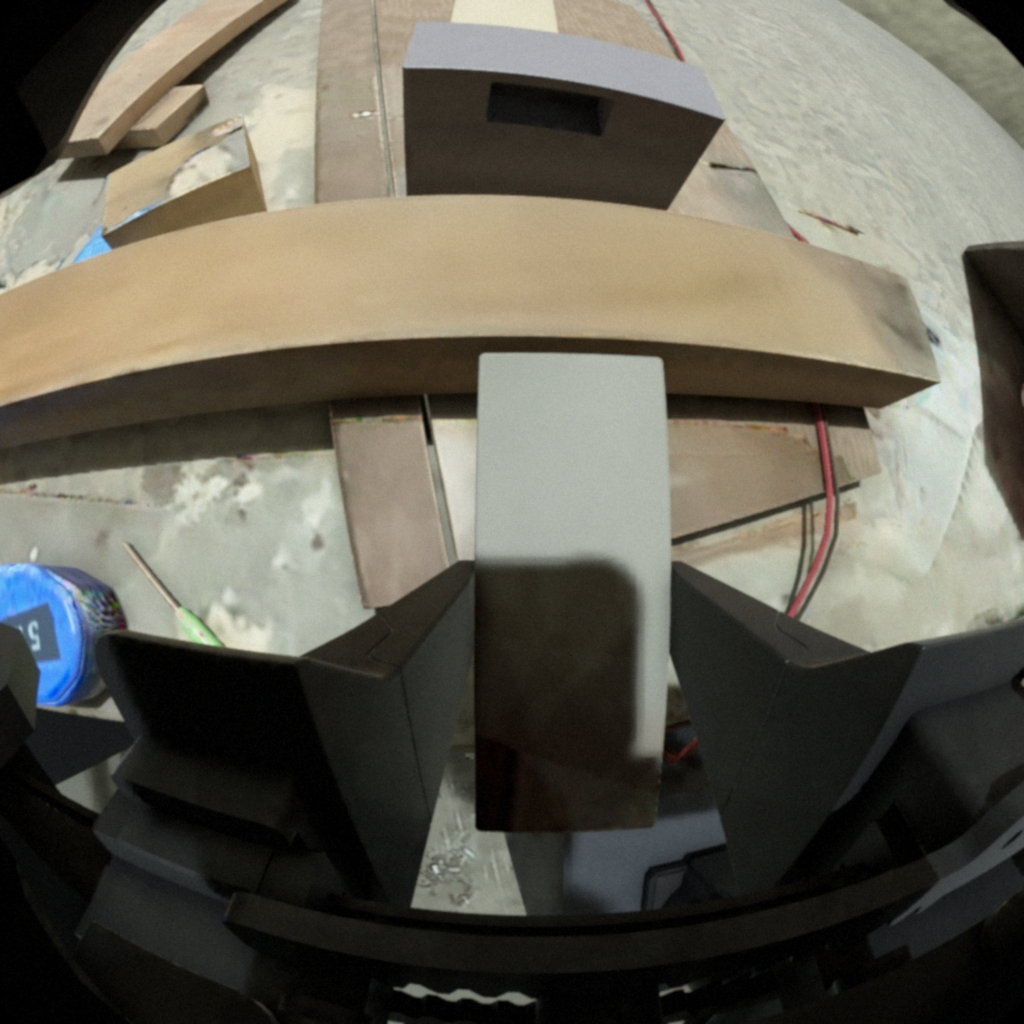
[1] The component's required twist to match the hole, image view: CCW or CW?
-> CW
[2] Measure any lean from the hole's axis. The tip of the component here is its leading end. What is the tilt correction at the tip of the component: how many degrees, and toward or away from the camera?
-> 2.5° away from the camera
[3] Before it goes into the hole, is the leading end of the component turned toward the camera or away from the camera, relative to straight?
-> toward
